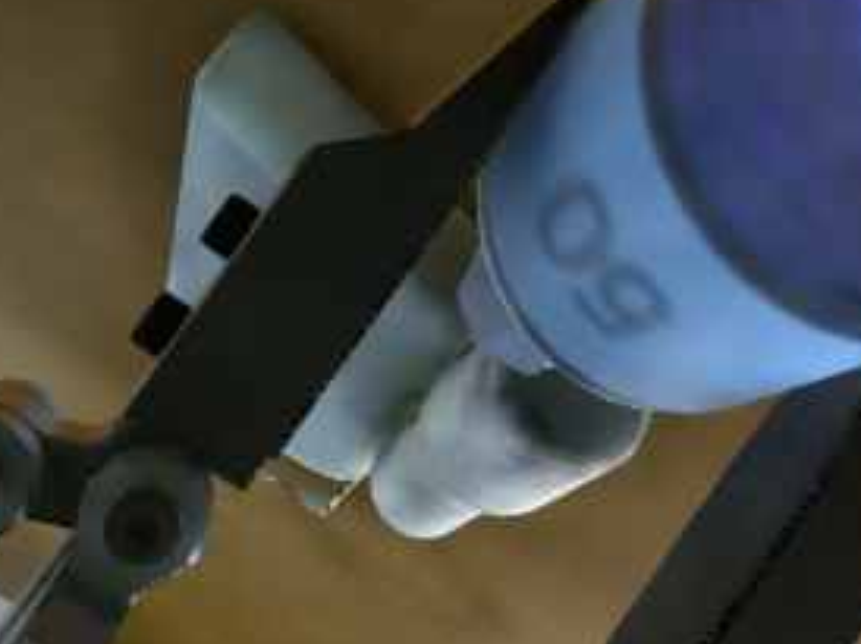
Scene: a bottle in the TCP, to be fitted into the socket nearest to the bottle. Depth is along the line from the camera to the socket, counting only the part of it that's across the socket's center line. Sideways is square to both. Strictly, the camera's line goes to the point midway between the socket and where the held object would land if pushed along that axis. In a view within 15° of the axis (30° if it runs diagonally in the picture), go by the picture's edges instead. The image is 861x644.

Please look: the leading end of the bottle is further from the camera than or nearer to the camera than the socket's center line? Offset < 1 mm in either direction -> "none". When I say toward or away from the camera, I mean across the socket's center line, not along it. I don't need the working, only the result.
Nearer
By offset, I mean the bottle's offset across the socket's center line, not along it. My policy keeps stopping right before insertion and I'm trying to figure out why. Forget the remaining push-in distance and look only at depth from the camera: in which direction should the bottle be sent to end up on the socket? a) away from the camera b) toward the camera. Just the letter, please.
a
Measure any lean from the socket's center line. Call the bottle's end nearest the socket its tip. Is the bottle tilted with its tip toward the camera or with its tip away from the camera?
It's tilted 10.3° with its tip away from the camera.
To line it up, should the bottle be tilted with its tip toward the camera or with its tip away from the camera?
Tilt it 10.3° with its tip toward the camera.
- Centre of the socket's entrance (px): [578, 382]
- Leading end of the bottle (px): [527, 302]
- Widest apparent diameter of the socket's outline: 155 px
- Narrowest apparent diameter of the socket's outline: 125 px
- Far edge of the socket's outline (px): [627, 345]
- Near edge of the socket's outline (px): [526, 421]
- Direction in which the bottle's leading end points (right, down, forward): [-0.39, 0.19, 0.90]
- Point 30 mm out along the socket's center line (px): [718, 291]
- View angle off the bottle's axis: 25.7°
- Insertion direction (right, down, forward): [-0.48, 0.33, 0.81]
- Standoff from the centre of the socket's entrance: 5 mm
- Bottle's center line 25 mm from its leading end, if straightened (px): [638, 215]
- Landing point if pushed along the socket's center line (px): [508, 317]
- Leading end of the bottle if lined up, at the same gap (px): [599, 369]
